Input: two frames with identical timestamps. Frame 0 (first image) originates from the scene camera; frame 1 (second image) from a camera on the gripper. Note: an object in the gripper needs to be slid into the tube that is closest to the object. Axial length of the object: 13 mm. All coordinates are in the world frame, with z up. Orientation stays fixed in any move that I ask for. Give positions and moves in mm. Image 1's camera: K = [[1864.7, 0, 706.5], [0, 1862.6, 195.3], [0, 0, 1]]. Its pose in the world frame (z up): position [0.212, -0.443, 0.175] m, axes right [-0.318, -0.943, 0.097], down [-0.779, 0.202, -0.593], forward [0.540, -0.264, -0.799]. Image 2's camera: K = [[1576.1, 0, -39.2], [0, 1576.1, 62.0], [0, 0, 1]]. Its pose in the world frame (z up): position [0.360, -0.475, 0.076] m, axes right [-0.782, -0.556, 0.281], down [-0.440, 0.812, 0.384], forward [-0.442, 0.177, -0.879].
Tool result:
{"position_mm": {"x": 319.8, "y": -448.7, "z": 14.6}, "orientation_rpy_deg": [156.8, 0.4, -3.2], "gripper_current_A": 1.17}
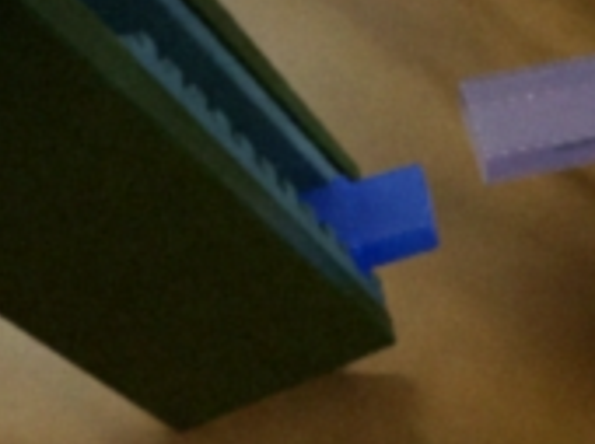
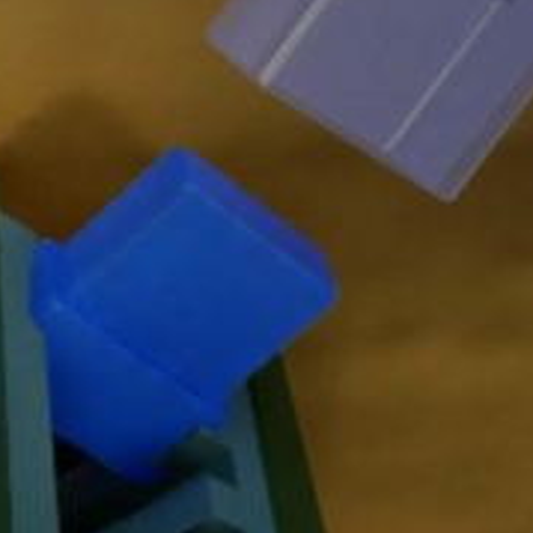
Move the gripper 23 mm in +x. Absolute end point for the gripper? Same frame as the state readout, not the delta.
{"x": 342.8, "y": -448.7, "z": 14.6}
